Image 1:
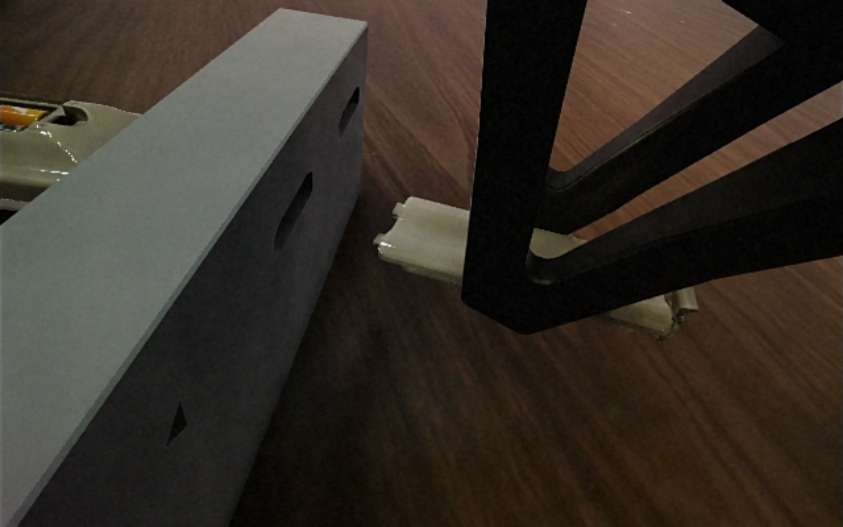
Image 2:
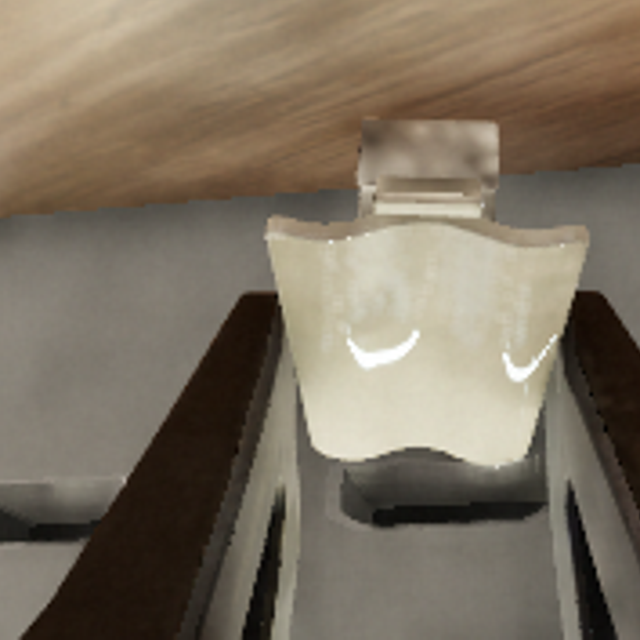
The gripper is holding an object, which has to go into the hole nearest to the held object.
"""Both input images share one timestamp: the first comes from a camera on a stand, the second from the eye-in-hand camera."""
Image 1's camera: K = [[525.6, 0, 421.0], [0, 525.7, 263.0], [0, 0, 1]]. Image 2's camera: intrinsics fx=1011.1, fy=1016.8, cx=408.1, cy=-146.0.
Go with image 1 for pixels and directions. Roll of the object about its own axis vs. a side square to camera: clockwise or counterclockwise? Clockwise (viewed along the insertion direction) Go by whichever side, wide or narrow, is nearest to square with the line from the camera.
Counterclockwise

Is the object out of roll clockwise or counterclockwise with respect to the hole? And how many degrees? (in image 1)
Clockwise, 2 degrees

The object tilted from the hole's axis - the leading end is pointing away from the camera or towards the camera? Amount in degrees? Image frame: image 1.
Away, 8 degrees

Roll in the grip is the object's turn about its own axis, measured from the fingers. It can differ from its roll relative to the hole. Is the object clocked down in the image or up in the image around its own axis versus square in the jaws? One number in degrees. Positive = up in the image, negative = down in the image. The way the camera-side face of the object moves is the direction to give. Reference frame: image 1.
2

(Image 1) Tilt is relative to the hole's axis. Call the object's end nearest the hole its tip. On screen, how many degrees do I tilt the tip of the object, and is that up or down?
6°, down

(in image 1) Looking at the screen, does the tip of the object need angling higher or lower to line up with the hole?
Lower

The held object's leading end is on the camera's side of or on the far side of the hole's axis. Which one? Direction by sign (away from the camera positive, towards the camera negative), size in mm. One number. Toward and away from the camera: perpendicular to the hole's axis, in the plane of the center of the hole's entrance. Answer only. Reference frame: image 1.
0.2

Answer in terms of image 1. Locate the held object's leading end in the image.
(385, 223)

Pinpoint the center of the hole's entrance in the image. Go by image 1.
(295, 209)

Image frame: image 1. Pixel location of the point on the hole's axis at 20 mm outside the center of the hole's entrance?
(389, 225)

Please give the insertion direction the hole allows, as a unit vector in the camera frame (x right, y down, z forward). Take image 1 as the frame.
[-0.99, -0.16, 0.01]

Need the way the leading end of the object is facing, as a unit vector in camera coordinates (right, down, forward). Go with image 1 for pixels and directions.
[-0.96, -0.26, 0.14]

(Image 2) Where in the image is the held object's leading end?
(419, 448)

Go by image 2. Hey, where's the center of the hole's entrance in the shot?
(444, 491)

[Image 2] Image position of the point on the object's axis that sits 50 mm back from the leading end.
(426, 256)

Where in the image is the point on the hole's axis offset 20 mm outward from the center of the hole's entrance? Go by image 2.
(420, 445)

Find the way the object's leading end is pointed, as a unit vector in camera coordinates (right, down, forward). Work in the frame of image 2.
[0.00, 0.71, 0.71]

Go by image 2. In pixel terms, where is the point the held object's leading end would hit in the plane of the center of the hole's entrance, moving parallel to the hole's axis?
(442, 492)

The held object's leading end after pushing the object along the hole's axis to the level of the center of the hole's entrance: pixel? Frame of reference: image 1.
(295, 208)
